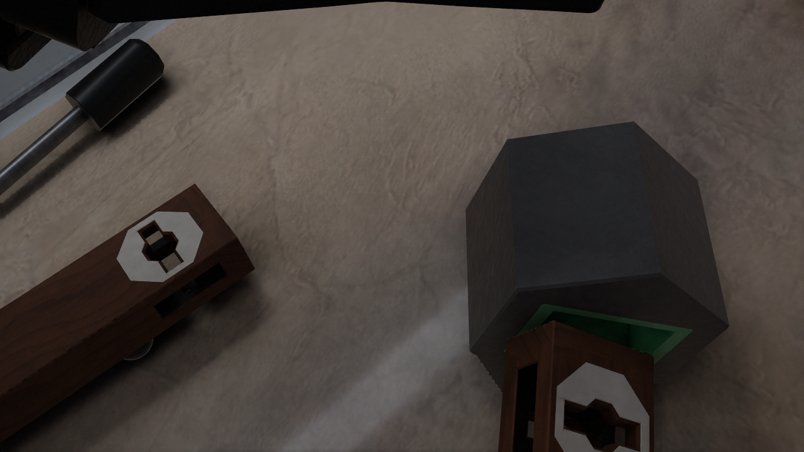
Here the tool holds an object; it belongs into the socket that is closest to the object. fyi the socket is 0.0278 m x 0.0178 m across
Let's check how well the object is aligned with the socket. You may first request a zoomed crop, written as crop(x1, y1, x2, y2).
crop(420, 112, 760, 452)
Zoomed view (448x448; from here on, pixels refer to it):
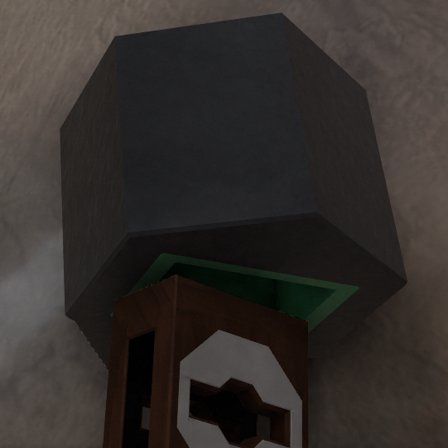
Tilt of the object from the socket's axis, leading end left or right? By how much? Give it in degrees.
8° right
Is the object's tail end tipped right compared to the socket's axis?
no
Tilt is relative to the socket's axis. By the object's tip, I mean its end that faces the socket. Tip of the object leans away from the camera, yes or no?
No
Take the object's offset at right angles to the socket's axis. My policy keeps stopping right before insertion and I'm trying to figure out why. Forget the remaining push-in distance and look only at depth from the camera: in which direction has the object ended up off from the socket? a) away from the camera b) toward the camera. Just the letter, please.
b
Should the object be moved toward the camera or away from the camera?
away from the camera
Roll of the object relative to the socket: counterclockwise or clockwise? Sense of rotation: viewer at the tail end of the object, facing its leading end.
clockwise
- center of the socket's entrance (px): [231, 302]
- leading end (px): [210, 310]
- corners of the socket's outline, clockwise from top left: [175, 262], [336, 289], [282, 338], [130, 313]
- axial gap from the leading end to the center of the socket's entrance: 4.0 mm
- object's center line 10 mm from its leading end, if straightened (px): [216, 368]
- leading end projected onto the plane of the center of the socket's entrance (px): [208, 287]
